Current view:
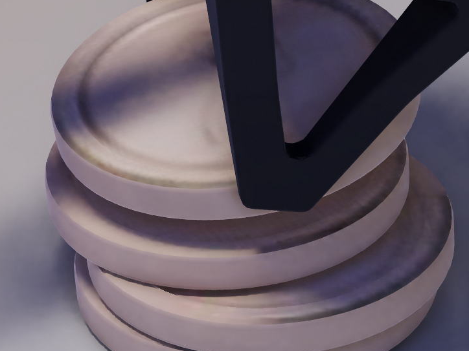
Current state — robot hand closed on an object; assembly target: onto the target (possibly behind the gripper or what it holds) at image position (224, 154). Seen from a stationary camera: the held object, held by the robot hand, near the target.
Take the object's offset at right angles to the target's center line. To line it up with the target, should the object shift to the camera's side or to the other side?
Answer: the camera's side
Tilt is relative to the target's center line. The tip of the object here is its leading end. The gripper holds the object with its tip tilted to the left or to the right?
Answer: The tip is tilted to the right.
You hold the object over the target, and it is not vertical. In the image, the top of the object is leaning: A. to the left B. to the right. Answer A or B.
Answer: A
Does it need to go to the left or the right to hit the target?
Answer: left
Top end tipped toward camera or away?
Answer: toward
